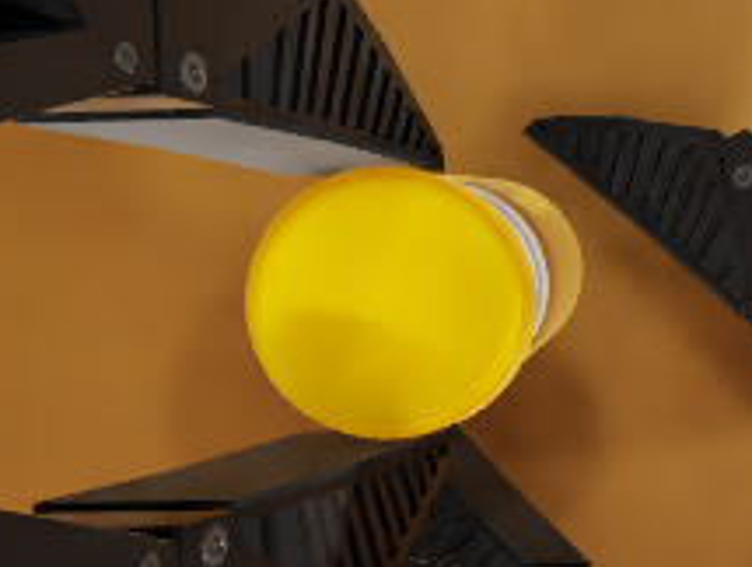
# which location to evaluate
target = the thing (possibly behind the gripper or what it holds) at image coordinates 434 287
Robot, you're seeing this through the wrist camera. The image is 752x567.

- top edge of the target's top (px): (430, 180)
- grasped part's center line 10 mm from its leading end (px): (387, 302)
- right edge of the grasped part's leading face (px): (538, 301)
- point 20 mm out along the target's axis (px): (407, 295)
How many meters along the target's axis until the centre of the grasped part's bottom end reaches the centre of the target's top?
Unclear when looking along the axis: roughly 0.001 to 0.024 m. A look from the side would help.
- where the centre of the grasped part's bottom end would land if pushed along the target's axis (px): (425, 295)
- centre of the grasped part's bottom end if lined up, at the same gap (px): (416, 293)
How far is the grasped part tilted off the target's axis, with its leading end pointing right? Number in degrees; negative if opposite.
4
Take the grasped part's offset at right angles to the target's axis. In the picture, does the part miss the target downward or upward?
It misses downward in the picture.
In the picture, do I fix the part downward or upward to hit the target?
Fix it upward in the picture.
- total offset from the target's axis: 0.002 m
